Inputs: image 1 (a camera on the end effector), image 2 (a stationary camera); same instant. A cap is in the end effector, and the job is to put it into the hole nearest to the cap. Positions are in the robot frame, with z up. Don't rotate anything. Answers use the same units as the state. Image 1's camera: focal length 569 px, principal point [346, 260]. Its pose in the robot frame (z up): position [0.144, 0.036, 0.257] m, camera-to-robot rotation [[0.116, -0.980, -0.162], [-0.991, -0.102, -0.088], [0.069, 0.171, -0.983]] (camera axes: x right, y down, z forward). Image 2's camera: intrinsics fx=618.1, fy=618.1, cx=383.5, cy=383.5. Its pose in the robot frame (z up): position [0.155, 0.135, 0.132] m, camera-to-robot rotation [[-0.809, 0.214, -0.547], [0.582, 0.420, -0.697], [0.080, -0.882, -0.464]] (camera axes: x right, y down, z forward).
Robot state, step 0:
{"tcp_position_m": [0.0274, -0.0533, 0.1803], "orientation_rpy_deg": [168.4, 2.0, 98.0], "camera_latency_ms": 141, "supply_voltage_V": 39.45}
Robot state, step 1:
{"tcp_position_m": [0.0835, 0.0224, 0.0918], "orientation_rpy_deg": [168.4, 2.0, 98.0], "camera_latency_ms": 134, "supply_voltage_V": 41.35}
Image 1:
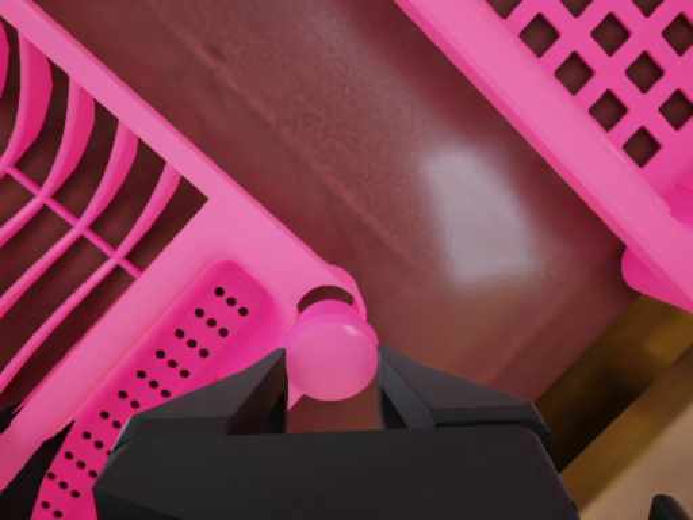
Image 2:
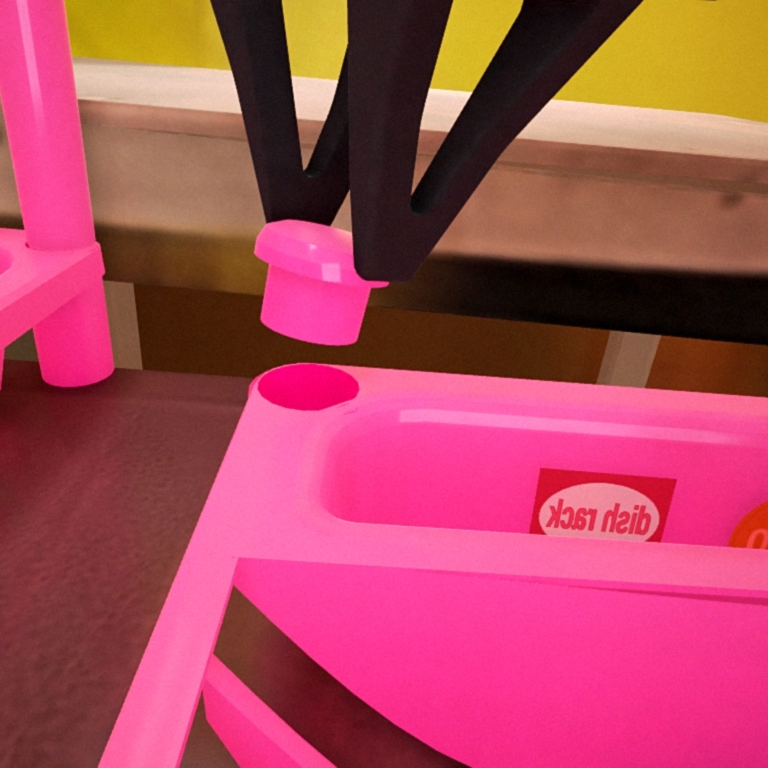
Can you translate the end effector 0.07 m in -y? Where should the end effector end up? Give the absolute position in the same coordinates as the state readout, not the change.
[0.0835, -0.0476, 0.0918]
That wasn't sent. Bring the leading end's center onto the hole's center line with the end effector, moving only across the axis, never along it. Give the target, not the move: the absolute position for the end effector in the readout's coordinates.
[0.0833, 0.0225, 0.0918]
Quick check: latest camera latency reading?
134 ms
